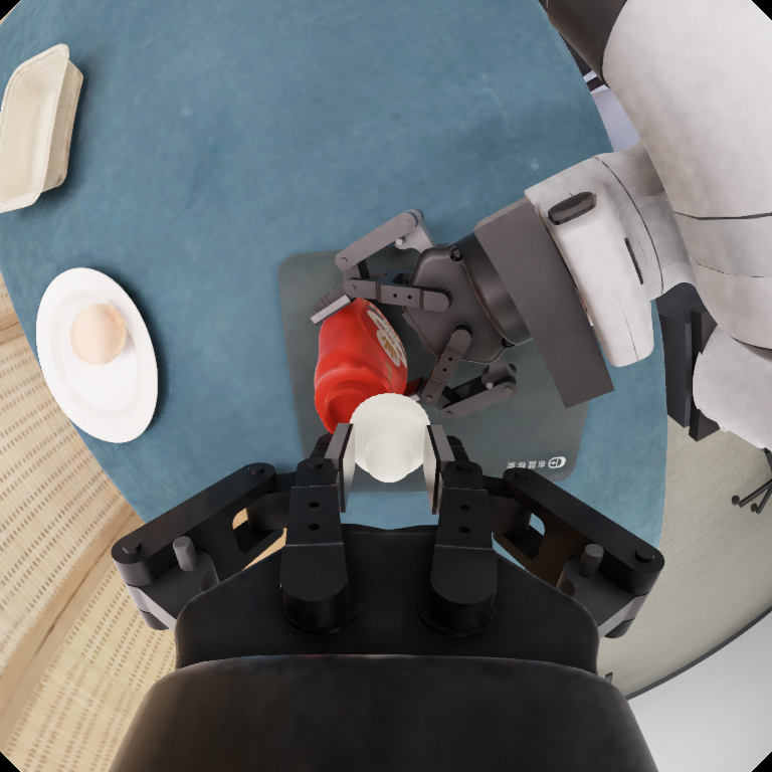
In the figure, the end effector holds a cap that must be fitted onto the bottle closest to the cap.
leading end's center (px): (389, 430)
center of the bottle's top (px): (350, 416)
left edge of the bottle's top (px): (320, 413)
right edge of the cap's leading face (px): (429, 434)
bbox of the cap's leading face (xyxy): [349, 392, 430, 463]
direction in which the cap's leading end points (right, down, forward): [0.02, -0.39, 0.92]
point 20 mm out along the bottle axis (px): (346, 437)
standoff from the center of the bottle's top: 9.2 mm
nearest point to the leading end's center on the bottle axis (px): (348, 425)
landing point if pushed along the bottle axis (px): (389, 420)
